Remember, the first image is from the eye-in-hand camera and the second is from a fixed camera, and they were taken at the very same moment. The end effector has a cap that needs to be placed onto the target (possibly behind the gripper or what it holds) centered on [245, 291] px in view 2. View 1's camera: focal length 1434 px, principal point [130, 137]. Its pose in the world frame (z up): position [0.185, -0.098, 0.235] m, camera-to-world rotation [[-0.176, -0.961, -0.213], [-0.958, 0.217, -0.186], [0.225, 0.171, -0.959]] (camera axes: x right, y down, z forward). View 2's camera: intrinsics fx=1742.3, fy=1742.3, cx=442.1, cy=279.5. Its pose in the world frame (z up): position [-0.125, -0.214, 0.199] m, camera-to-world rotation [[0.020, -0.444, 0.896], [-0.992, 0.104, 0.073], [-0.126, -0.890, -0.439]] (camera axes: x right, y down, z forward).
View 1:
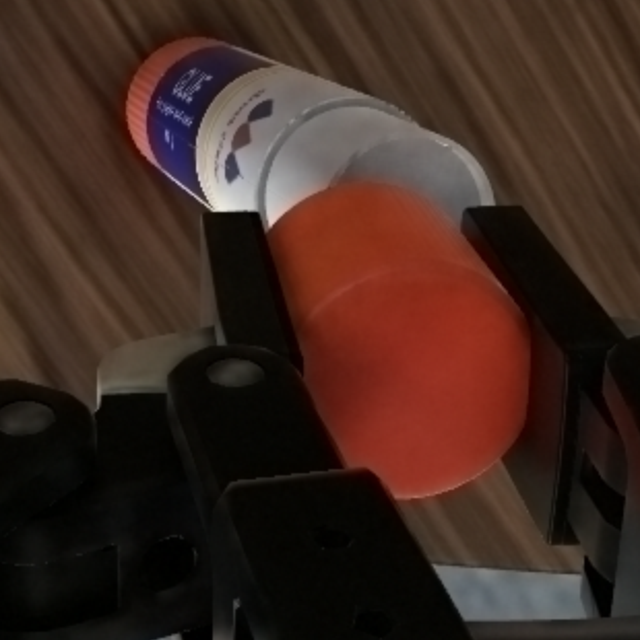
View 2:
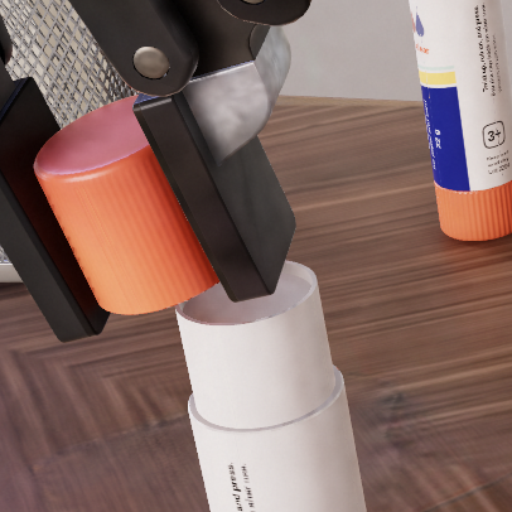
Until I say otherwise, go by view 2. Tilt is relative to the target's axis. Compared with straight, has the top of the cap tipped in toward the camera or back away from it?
It has tipped 2 degrees in toward the camera.
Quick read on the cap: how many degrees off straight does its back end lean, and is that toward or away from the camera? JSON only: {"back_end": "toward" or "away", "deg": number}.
{"back_end": "toward", "deg": 2}
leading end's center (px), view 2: [174, 267]
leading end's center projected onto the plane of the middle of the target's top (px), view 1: [336, 273]
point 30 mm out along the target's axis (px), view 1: [526, 292]
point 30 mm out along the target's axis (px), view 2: [212, 122]
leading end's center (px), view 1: [359, 289]
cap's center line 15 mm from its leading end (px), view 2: [137, 188]
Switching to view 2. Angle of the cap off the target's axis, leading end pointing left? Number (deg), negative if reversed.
-12
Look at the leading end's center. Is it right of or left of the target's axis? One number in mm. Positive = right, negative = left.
-10.5
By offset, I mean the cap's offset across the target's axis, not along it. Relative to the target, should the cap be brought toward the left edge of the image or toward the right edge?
It should be brought toward the right edge.
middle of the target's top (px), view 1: [407, 225]
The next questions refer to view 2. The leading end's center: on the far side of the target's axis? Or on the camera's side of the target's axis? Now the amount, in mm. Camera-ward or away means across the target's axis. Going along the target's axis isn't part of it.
1.4 mm to the camera's side
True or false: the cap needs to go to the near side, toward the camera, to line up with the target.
False
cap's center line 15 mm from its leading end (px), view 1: [388, 342]
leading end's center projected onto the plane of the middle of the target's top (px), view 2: [183, 307]
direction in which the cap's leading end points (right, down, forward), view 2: [0.31, 0.82, 0.48]
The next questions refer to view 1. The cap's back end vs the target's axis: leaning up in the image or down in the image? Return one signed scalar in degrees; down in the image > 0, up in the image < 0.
+6
